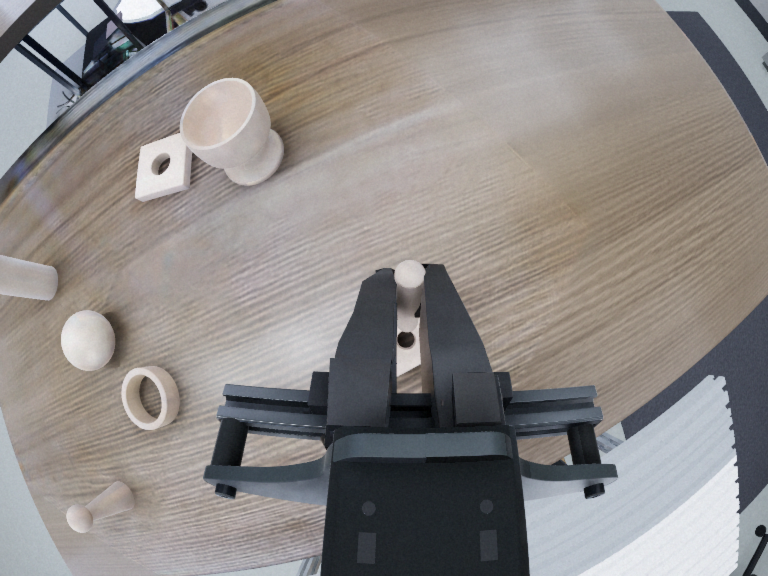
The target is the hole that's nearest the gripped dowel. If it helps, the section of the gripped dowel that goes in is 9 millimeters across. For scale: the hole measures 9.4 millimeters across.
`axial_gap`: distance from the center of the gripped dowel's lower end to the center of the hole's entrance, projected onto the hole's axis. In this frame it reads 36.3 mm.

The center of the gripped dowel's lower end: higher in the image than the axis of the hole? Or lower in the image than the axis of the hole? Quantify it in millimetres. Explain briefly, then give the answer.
Leading end at [407, 322], hole at [406, 340]
Gap along the axis ≈ 36.3 mm
Pushed straight in, it lands at [406, 323]
Its miss has a component of 16.9 px toward the top of the picture
Scale that way ≈ 1.96 px/mm
Offset = 16.9 / 1.96 = 8.6 mm
Final answer: higher, 8.6 mm
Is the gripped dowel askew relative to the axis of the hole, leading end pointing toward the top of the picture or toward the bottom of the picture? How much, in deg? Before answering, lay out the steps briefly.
Leading end at [407, 322]
30 mm back along its center line: [407, 296]
If it were straight, that would be at [407, 320]
The difference has a component of 24.7 px toward the top of the picture
At about 3.03 px/mm, that's 24.7 / 3.03 = 8.2 mm
Its back end leans asin(8.2 / 30) = 16° that way, so its leading end points toward the bottom of the picture
Final answer: down, 16°
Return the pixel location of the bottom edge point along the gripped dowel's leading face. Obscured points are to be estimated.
[407, 332]
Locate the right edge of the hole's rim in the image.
[415, 340]
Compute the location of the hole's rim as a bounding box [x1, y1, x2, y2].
[396, 330, 415, 349]
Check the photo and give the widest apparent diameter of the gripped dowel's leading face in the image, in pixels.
22 px
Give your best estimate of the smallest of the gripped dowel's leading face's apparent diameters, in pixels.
21 px
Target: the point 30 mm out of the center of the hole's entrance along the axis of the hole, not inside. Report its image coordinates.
[406, 342]
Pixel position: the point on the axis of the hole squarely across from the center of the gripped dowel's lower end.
[406, 343]
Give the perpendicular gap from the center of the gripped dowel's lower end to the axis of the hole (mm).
8.6 mm
